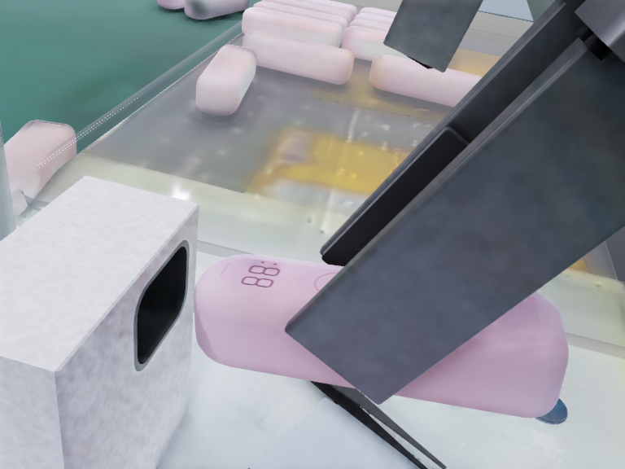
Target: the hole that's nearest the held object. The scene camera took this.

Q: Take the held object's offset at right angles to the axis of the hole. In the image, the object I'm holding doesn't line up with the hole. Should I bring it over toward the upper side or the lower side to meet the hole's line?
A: lower
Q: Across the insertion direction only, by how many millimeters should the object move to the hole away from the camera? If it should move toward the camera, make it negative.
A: -6.5 mm
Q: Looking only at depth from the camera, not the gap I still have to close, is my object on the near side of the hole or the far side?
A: It's on the far side.
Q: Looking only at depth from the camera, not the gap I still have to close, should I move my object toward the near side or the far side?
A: Toward the near side.
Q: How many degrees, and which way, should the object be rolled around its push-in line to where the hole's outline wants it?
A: 5° counterclockwise.
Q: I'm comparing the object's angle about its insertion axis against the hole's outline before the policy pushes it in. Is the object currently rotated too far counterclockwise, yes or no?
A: No.
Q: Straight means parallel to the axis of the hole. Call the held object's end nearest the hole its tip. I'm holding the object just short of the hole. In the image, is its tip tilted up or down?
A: Down
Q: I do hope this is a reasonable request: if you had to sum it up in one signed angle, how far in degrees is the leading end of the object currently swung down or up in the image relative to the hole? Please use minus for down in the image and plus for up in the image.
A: -6°
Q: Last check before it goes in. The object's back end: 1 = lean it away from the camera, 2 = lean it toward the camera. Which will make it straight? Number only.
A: 1
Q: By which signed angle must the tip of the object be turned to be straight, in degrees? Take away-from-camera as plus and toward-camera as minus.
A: -5°
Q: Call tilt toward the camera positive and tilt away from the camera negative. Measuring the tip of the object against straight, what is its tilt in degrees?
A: -5°
